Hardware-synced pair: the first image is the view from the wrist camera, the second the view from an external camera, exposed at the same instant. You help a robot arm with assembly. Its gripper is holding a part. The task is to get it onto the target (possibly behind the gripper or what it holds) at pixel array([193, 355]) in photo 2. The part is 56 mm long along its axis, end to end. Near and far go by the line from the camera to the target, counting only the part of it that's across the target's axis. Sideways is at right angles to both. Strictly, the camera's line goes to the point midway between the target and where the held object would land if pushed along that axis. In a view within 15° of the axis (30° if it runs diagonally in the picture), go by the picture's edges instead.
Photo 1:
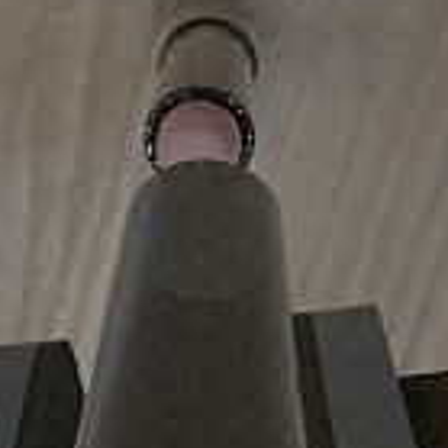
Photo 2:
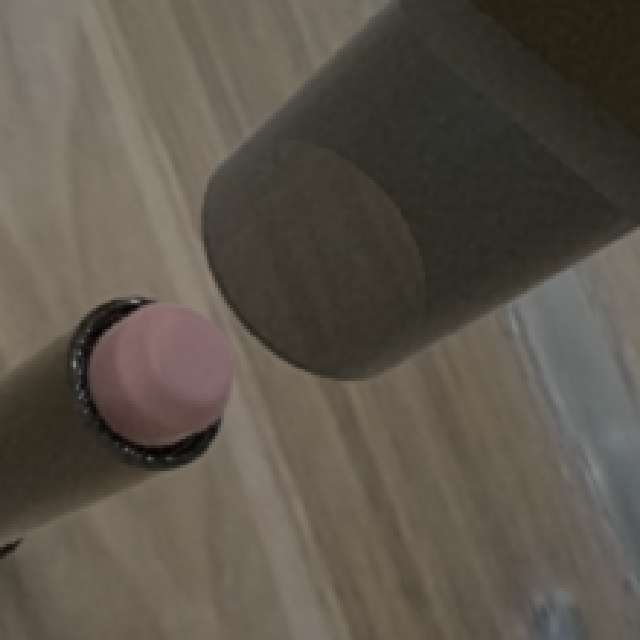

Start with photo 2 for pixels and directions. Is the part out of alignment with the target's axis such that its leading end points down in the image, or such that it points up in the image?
Down
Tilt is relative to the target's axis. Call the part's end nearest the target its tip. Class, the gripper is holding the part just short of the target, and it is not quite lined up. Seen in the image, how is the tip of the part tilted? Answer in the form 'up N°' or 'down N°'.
down 4.1°
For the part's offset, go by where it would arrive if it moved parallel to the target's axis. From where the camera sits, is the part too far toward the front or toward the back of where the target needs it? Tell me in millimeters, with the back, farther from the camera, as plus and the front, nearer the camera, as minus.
-1.8 mm
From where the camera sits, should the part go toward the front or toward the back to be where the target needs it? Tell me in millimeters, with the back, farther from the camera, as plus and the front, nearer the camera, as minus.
+1.8 mm
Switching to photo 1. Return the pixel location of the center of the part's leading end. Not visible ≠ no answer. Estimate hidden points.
[204, 232]
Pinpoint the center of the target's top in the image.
[197, 157]
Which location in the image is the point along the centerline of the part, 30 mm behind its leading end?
[195, 410]
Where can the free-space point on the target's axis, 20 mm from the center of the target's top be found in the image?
[189, 219]
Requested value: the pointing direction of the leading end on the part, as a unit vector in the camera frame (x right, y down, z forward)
[0.00, -0.32, 0.95]
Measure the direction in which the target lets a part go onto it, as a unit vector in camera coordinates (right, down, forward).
[0.01, -0.25, 0.97]
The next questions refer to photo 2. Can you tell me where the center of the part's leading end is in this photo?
[318, 254]
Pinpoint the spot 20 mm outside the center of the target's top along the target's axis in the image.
[353, 264]
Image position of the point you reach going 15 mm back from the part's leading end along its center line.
[470, 140]
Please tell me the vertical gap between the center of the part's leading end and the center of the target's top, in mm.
19.4 mm
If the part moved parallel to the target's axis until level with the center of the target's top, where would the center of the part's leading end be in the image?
[168, 346]
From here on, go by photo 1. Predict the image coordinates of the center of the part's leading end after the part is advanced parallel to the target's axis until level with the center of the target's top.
[209, 170]
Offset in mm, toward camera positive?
-1.7 mm
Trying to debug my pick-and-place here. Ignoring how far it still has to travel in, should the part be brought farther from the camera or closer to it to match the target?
Closer
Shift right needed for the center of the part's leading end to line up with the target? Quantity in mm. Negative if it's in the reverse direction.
-1.8
